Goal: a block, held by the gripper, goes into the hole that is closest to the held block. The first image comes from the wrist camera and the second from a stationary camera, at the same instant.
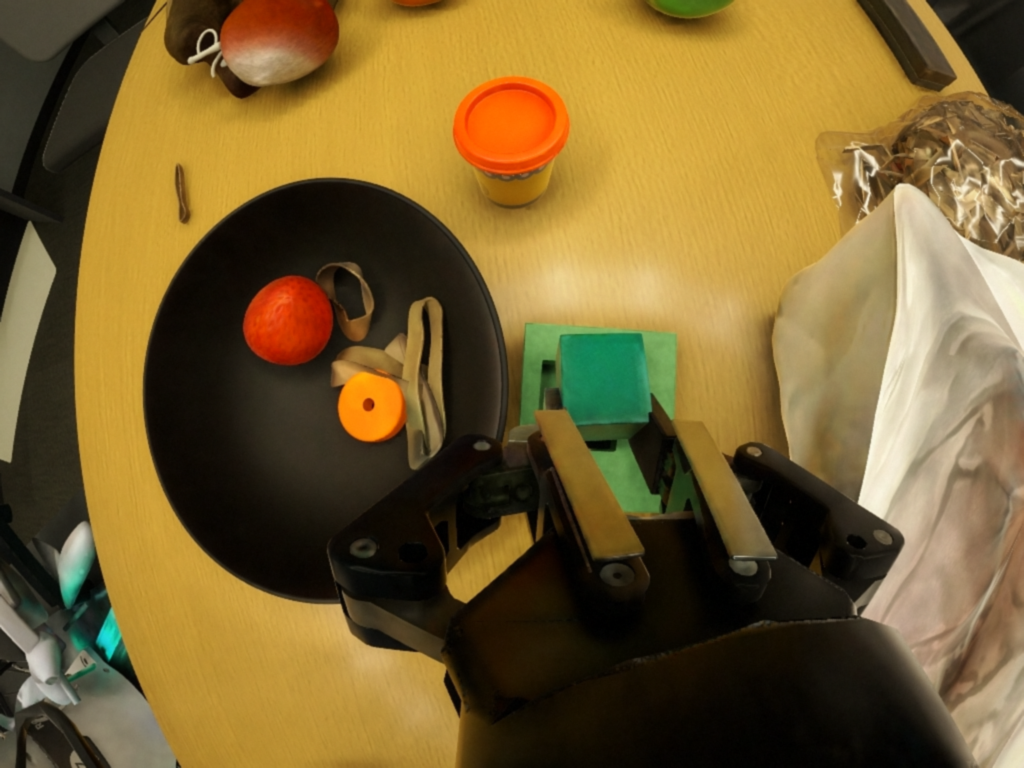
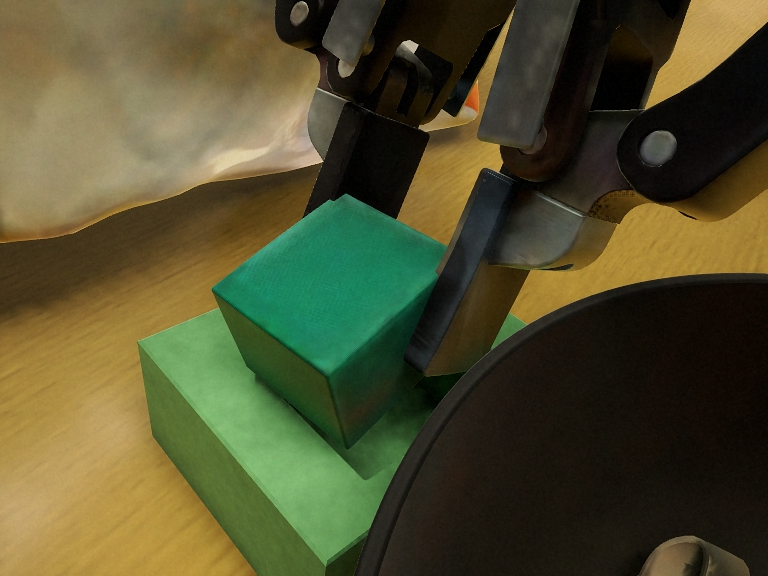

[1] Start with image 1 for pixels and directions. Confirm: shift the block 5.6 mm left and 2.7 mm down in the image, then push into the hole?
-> No. Tilt the block's rear end 15.5 degrees down in the image, pivoting on its leading end. Twist it 5.0 degrees clockwise, as seen from its rear end. Then make that move, and push it straight in.

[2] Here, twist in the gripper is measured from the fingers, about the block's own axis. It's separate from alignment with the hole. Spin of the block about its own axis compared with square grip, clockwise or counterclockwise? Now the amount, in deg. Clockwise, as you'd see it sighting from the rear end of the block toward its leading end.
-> counterclockwise, 3.2 degrees
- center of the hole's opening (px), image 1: (579, 406)
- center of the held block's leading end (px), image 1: (594, 398)
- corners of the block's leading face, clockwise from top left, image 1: (554, 359), (627, 358), (635, 439), (558, 442)
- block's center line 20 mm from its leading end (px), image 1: (603, 381)
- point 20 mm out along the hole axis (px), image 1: (584, 404)
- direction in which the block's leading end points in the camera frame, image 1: [0.03, 0.34, 0.94]
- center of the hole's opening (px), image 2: (379, 384)
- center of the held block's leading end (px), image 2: (355, 351)
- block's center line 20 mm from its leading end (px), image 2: (340, 286)
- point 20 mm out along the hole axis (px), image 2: (390, 312)
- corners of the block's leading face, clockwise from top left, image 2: (244, 366), (359, 271), (465, 336), (349, 453)
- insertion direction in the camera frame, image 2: [-0.11, 0.79, 0.61]
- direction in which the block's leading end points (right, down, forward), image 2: [0.10, 0.67, 0.74]
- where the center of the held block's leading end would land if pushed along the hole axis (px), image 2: (352, 375)
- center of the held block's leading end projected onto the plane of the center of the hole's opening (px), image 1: (592, 399)

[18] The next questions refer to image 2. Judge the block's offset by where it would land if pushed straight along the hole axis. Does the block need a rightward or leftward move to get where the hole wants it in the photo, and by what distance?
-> Rightward, 6.0 mm

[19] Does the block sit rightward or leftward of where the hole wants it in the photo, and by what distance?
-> Leftward, 6.0 mm

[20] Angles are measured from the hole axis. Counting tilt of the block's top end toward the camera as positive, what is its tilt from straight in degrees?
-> 11.1°

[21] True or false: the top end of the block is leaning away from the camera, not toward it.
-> False
